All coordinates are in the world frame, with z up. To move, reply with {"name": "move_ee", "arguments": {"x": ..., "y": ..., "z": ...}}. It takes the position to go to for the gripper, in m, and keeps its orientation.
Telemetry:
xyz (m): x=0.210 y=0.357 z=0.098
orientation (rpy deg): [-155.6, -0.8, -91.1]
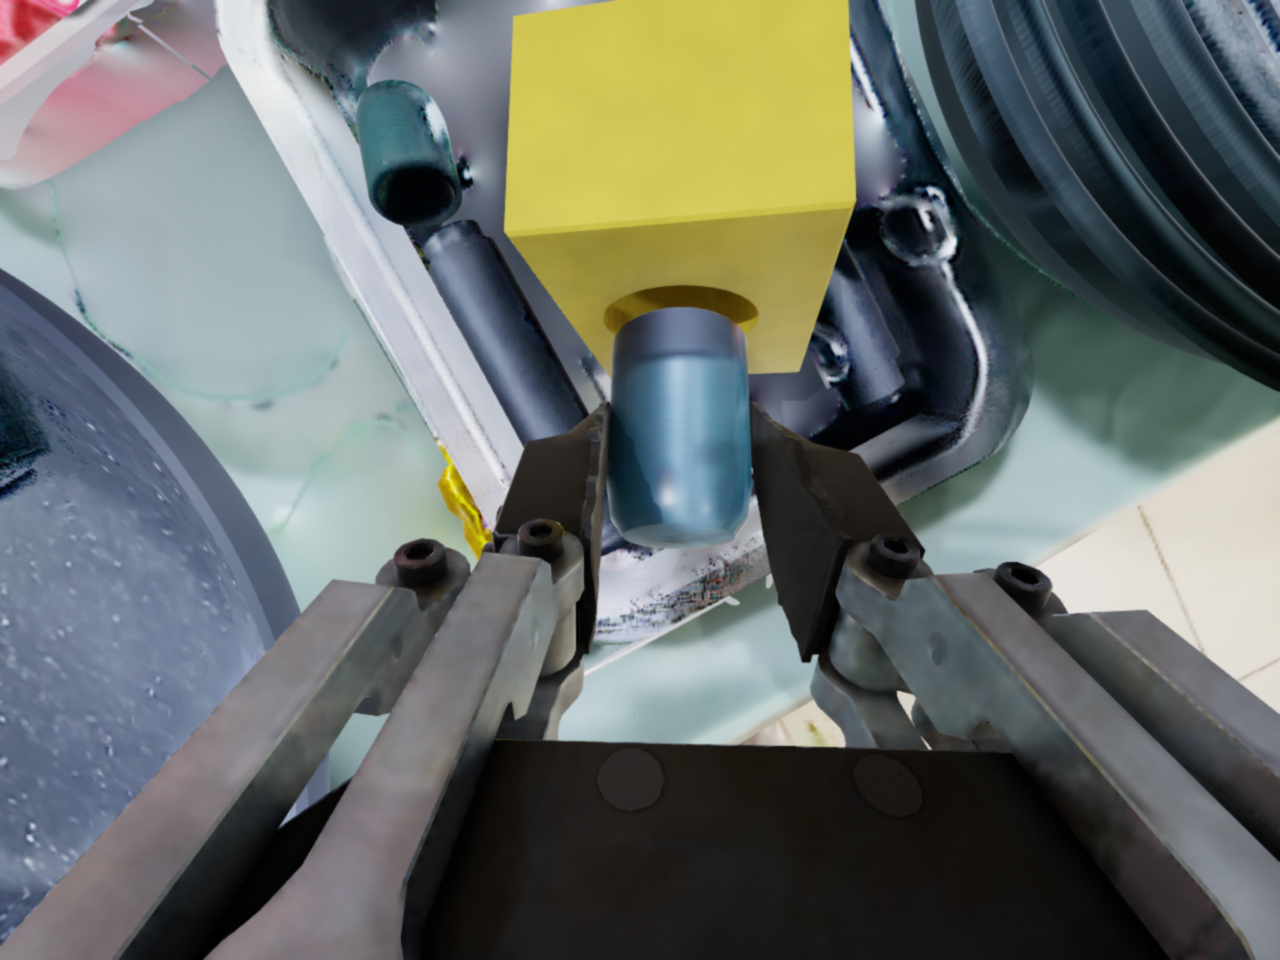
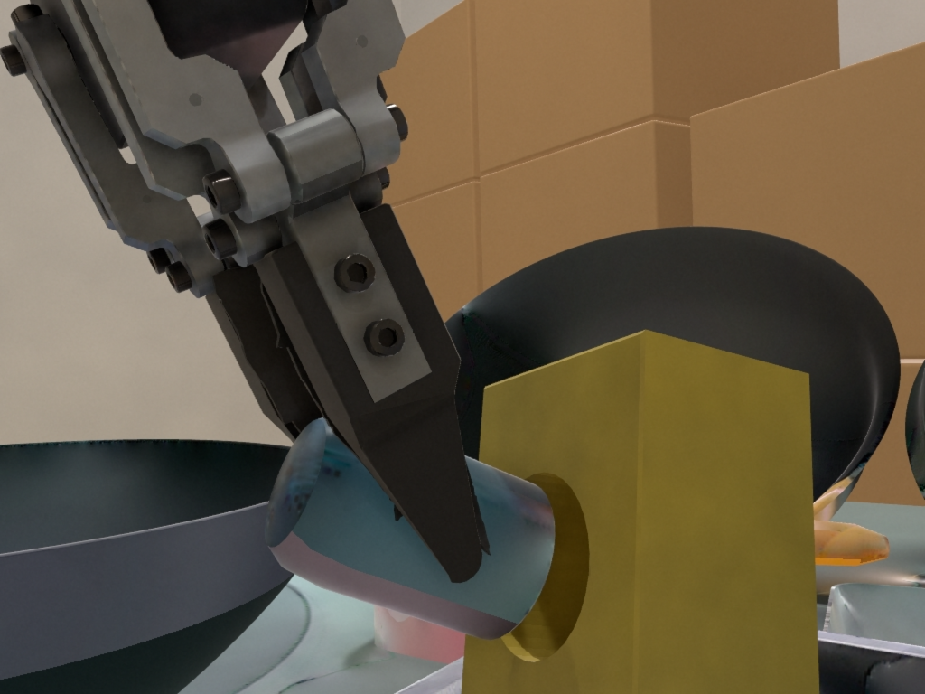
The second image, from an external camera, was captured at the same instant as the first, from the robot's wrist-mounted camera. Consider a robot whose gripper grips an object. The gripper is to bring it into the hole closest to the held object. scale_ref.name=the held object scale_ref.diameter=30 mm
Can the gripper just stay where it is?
{"name": "move_ee", "arguments": {"x": 0.210, "y": 0.357, "z": 0.098}}
